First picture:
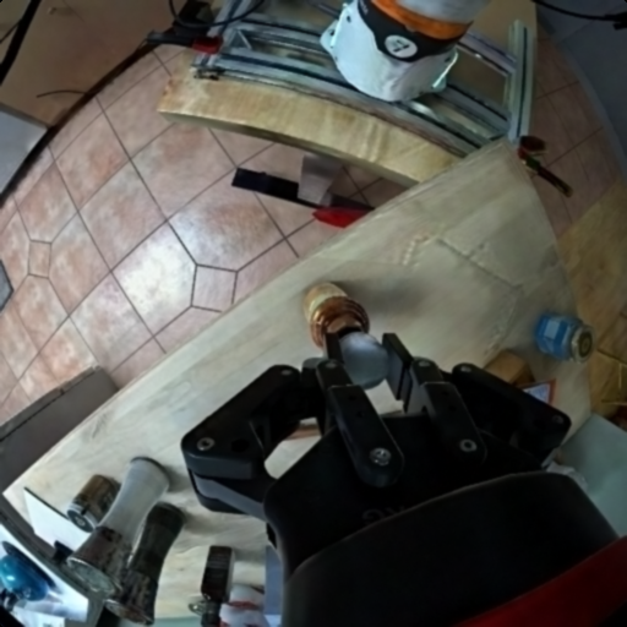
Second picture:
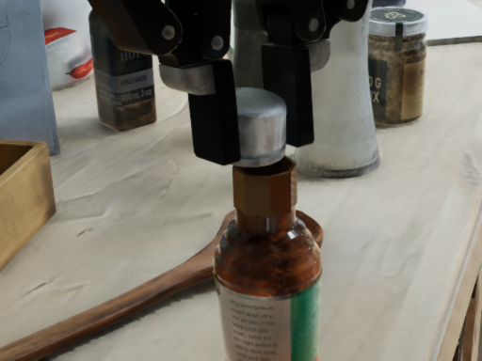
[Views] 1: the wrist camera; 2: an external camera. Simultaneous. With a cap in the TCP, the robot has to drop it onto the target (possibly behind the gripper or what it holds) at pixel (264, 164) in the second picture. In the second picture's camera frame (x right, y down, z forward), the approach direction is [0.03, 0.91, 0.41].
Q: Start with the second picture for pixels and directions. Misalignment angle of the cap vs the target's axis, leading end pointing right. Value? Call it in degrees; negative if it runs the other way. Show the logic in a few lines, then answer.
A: Leading end at (246, 149)
20 mm back along its center line: (249, 100)
If it were straight, that would be at (244, 99)
The difference has a component of 4.7 px right
At about 2.72 px/mm, that's 4.7 / 2.72 = 1.7 mm
Its back end leans asin(1.7 / 20) = 5° that way, so its leading end points left
Final answer: -5
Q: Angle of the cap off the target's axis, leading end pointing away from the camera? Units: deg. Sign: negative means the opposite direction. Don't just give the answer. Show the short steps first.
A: Leading end at (246, 149)
20 mm back along its center line: (249, 100)
If it were straight, that would be at (244, 99)
The difference has a component of 1.2 px closer to the camera
At about 0.91 px/mm, that's 1.2 / 0.91 = 1.3 mm
Its back end leans asin(1.3 / 20) = 4° that way, so its leading end points farther from the camera
Final answer: 4
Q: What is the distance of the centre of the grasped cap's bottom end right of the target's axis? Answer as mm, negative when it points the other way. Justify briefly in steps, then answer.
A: Leading end at (246, 149), target at (264, 164)
Gap along the axis ≈ 4.8 mm
Pushed straight on, it lands at (246, 161)
Its miss has a component of 17.7 px left
Scale that way ≈ 2.65 px/mm
Offset = 17.7 / 2.65 = 6.7 mm
Final answer: -6.7
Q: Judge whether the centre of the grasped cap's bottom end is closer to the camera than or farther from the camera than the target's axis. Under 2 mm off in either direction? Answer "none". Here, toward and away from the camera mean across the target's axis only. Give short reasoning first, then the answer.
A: The second picture: leading end at (246, 149), target at (264, 164)
The first picture: leading end at (357, 357), target at (351, 343)
Let g be the gap along the axis, d the offset away from the second picture's camera, and s the offset to the right in the second picture
s ≈ -6.7 mm
In the second picture it looks 5.8 mm out along the axis: 0.92 g + 0.4 d = 5.8
In the first picture it looks -1.1 mm across the axis (right is positive): -0.94 d - 0.35 s = -1.1
Solving: g = 4.7 mm, d = 3.7 mm
Final answer: farther
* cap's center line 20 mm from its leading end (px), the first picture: (364, 365)
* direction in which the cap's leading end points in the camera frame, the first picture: [-0.04, -0.09, 1.00]
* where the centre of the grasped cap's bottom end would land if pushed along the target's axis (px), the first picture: (356, 354)
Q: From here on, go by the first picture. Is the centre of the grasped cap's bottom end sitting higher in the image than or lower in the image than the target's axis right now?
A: lower
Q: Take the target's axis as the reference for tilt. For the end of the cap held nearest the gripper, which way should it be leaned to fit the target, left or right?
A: right
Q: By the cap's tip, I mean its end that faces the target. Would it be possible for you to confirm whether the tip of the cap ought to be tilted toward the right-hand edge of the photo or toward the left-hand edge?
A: It ought to be tilted toward the left-hand edge.
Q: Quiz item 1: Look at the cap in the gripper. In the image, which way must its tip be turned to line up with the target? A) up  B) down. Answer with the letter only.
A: A
